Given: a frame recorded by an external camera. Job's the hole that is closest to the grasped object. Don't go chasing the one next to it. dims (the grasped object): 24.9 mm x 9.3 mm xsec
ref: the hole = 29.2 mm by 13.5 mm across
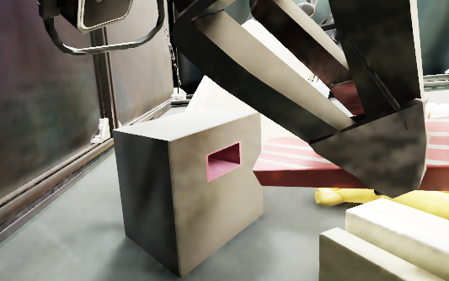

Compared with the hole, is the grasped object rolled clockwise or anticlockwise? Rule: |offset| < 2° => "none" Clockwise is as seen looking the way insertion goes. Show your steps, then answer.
Across its leading end, its midline runs from (259, 153) to (268, 168)
Matched to the hole, that would run from (261, 151) to (266, 170)
So it's rolled about 23° anticlockwise
Answer: Anticlockwise
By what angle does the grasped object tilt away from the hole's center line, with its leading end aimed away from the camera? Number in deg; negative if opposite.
4
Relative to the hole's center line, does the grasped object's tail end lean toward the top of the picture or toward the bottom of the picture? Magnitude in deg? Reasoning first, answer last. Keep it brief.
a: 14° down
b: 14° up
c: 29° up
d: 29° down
Leading end at (263, 161)
50 mm back along its center line: (427, 152)
If it were straight, that would be at (431, 194)
The difference has a component of 40.2 px toward the top of the picture
At about 3.22 px/mm, that's 40.2 / 3.22 = 12.5 mm
Its tail end leans asin(12.5 / 50) = 14° that way, so its leading end points toward the bottom of the picture
Answer: b
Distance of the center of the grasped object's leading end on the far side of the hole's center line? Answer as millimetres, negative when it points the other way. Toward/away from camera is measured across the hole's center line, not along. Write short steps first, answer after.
Leading end at (263, 161), hole at (225, 160)
Gap along the axis ≈ 20.9 mm
Pushed straight in, it lands at (224, 153)
Its miss has a component of 2.2 px nearer to the camera
Scale that way ≈ 1.05 px/mm
Offset = 2.2 / 1.05 = 2.1 mm
Answer: -2.1
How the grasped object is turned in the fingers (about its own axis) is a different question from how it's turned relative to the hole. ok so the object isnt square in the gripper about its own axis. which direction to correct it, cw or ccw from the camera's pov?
cw
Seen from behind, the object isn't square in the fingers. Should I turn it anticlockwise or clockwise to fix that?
clockwise
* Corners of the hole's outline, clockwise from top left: (207, 155), (239, 142), (240, 164), (209, 180)
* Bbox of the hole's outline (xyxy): [207, 142, 240, 180]
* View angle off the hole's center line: 58°
